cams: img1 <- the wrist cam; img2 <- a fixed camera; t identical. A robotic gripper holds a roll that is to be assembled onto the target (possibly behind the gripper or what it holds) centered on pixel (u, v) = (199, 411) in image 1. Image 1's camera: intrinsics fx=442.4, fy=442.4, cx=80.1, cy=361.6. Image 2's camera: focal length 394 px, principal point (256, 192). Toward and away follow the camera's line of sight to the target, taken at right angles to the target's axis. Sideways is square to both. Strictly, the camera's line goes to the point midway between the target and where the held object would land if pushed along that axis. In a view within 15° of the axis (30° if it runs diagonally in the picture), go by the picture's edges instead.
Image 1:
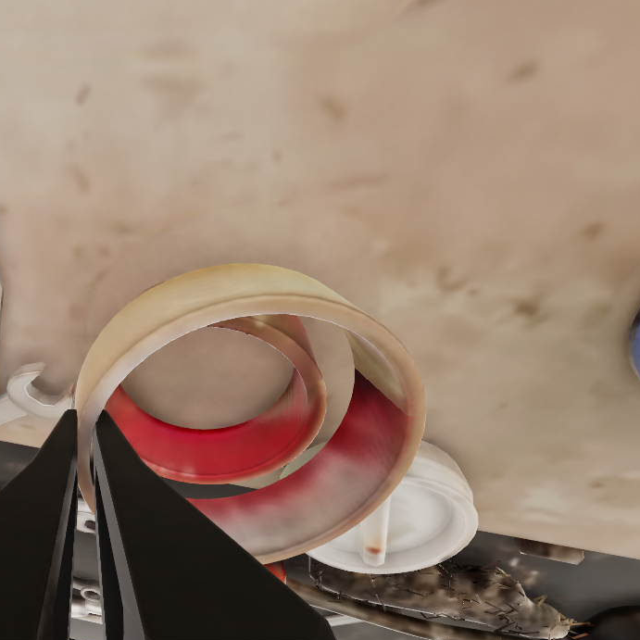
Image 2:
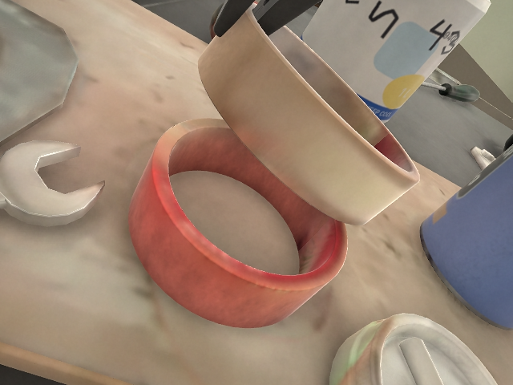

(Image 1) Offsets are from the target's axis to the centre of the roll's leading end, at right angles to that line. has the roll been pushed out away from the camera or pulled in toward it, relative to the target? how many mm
pulled in toward the camera, 17.2 mm
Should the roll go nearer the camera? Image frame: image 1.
No
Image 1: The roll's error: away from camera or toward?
Toward the camera.
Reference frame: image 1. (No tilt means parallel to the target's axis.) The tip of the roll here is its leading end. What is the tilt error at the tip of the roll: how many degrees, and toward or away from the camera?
6° away from the camera
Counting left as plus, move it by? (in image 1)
5.8 mm
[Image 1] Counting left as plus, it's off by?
-5.8 mm
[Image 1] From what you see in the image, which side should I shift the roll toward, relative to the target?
The left
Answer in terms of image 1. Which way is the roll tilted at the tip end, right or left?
Left
